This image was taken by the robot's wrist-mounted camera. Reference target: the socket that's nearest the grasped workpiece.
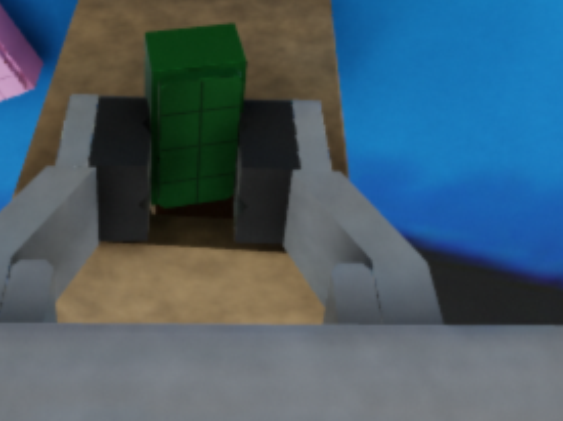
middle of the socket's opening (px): (200, 183)
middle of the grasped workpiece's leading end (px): (191, 182)
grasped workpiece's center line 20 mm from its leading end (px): (194, 102)
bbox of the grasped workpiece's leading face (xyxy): [145, 152, 235, 213]
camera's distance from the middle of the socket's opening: 16.7 cm
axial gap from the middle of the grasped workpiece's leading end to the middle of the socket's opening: 3.2 mm
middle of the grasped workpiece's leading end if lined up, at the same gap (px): (200, 171)
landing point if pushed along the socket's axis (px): (190, 194)
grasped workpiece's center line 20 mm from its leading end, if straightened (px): (192, 102)
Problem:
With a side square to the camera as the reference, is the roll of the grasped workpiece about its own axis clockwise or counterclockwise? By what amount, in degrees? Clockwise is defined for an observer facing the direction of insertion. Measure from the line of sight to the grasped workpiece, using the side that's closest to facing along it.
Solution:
counterclockwise, 12°
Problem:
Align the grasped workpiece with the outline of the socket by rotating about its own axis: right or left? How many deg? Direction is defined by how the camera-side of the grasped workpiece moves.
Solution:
left, 15°
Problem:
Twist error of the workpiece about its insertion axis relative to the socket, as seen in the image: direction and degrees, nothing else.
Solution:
counterclockwise 15°
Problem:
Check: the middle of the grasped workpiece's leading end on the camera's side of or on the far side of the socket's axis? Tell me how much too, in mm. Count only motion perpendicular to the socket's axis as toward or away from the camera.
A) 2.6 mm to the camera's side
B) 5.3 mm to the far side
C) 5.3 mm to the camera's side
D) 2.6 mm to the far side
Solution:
A
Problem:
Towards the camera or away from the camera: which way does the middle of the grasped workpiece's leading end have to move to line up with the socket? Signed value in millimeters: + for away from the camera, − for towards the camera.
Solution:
2.6
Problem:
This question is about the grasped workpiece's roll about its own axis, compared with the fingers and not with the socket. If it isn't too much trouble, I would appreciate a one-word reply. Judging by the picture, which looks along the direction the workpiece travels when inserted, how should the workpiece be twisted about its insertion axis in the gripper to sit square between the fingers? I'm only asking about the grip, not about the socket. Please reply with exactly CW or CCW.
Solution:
CW
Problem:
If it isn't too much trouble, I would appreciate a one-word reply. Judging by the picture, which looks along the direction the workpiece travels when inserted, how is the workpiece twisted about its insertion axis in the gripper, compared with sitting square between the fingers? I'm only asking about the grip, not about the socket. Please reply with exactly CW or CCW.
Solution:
CCW
